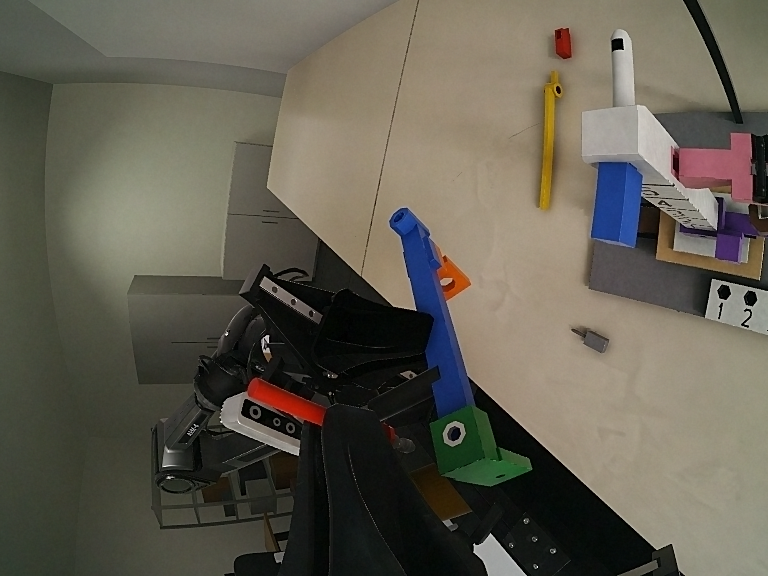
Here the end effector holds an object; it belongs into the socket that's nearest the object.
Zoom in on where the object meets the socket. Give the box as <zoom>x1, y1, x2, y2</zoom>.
<zoom>360, 390, 480, 510</zoom>
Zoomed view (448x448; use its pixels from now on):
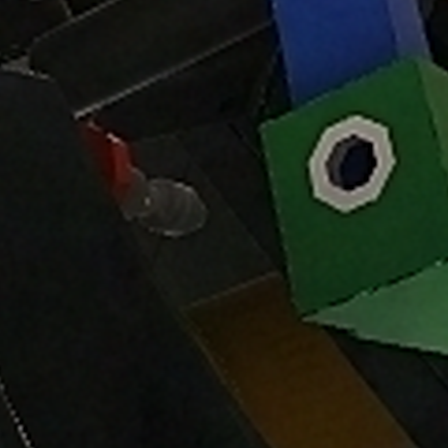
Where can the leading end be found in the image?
[196, 216]
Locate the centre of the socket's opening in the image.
[351, 163]
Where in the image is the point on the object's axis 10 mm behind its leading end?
[142, 199]
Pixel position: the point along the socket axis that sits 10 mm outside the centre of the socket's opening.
[306, 145]
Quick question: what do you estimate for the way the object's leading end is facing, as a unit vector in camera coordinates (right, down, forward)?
[0.65, 0.50, 0.57]
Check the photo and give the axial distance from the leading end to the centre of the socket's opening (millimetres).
11.1
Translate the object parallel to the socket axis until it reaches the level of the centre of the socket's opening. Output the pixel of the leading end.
[251, 233]
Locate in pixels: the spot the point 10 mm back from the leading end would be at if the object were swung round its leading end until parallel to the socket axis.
[142, 199]
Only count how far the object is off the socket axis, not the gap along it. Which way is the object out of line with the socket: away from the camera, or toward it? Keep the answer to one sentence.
It is out of line away from the camera.
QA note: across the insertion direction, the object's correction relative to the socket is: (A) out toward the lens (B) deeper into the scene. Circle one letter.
A
